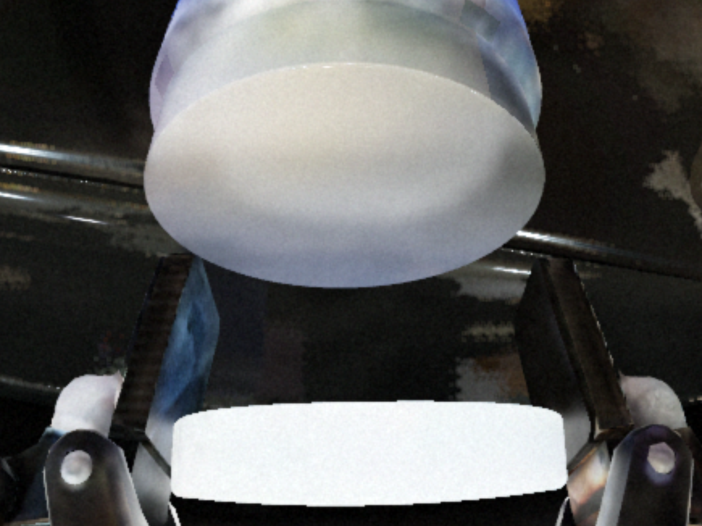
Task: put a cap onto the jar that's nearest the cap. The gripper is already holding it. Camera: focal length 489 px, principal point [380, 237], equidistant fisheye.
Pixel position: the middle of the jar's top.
[344, 216]

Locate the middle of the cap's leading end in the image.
[368, 439]

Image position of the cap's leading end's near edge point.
[372, 399]

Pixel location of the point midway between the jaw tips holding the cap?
[367, 271]

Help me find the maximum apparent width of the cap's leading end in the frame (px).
387 px

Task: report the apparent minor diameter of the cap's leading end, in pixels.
58 px

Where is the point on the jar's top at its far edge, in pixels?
[348, 290]

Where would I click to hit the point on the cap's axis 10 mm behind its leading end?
[369, 495]

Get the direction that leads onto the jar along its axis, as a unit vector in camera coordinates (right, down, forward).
[-0.04, -0.89, 0.46]

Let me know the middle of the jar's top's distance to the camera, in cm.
7.1 cm

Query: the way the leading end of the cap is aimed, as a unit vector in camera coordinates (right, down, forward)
[-0.03, -0.85, 0.52]

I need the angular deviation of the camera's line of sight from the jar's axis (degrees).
60 degrees

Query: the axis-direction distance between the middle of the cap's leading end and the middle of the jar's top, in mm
30 mm

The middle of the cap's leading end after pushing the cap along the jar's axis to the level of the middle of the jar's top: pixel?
[363, 283]

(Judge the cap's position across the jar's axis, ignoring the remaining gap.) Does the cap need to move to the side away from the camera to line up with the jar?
No

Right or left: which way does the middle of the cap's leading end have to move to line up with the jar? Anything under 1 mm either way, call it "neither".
left

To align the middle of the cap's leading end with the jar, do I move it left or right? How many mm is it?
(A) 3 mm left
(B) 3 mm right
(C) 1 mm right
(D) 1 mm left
A

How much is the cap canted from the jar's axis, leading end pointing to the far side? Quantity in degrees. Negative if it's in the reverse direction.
4

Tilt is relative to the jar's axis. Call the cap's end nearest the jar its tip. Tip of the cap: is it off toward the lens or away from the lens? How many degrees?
Away from the lens, 4°
